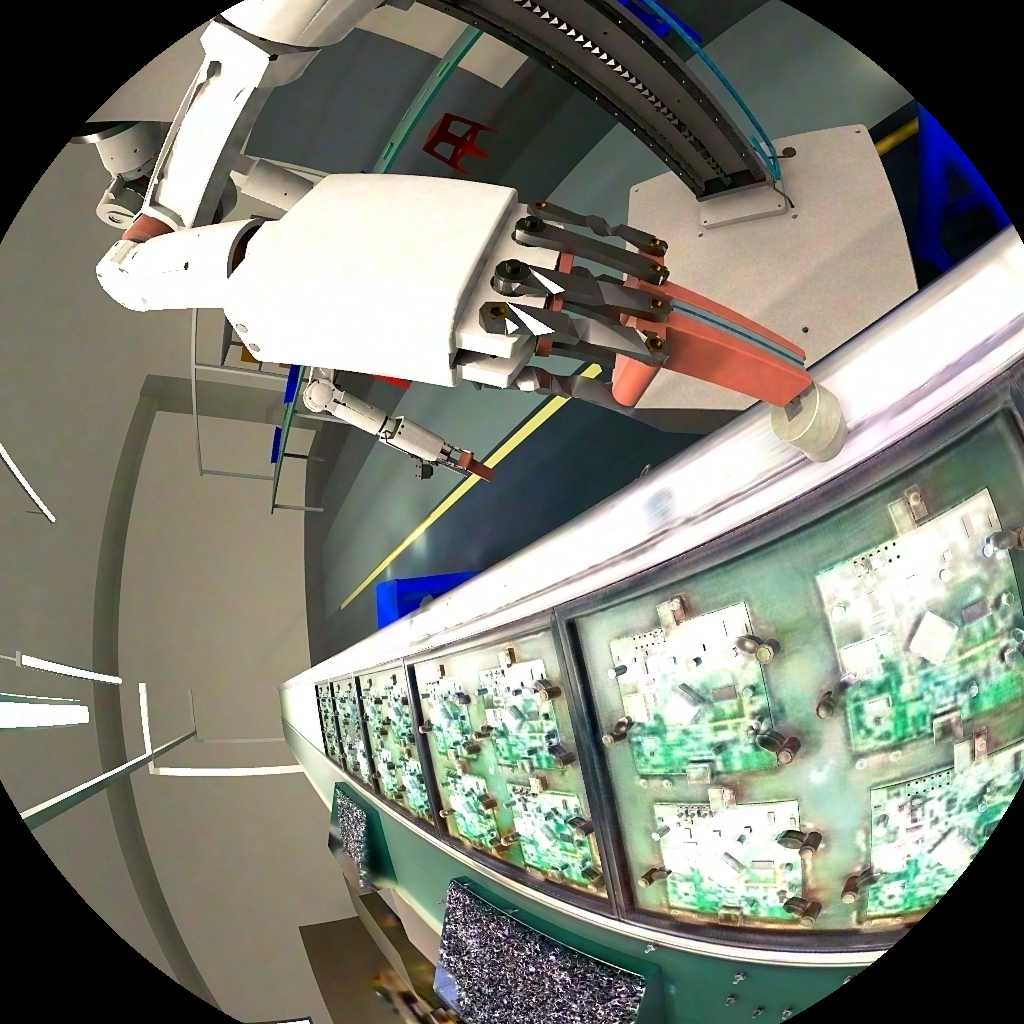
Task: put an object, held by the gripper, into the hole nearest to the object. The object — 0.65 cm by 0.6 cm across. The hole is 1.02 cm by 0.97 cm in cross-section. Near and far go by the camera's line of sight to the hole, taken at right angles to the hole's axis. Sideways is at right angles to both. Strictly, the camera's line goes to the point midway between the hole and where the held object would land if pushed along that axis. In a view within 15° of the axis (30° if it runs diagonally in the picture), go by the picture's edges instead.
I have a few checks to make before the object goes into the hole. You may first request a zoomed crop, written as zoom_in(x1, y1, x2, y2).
zoom_in(750, 360, 850, 460)
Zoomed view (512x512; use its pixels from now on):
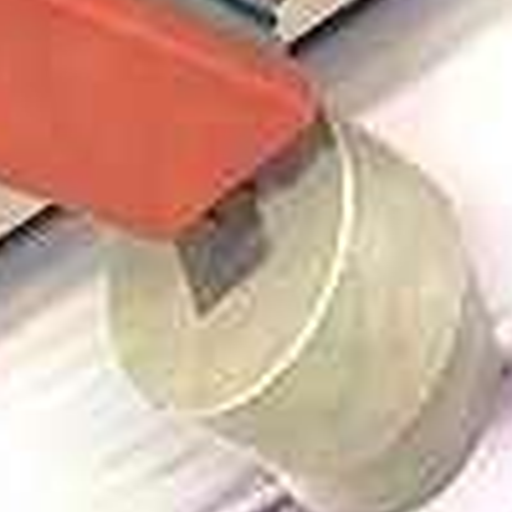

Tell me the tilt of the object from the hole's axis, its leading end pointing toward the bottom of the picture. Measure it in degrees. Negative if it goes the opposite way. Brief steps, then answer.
Leading end at (230, 179)
10 mm back along its center line: (145, 132)
If it were straight, that would be at (147, 130)
The difference has a component of 3.0 px toward the bottom of the picture
At about 11.89 px/mm, that's 3.0 / 11.89 = 0.3 mm
Its rear end leans asin(0.3 / 10) = 2° that way, so its leading end points toward the top of the picture
Final answer: -2

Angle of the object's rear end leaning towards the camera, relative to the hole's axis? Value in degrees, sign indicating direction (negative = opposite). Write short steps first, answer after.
If it were straight, the object would be seen about 52° from end-on
It's seen about 54° from end-on
Its rear end leans 54 - 52 = 2° further from the camera, so its leading end points nearer to the camera
Final answer: -2

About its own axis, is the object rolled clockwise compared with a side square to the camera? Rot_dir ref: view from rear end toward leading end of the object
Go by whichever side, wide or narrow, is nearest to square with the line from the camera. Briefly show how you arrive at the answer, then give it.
Across its leading end, its midline runs from (212, 199) to (249, 159)
Square to the camera, that would run from (218, 207) to (242, 151)
So it's rolled about 31° clockwise
Final answer: yes
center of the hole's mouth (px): (220, 242)
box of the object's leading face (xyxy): [203, 132, 259, 226]
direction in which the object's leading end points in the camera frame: [0.97, 0.25, 0.06]
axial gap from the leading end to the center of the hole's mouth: 1.1 mm
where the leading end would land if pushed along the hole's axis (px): (239, 184)
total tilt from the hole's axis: 2°
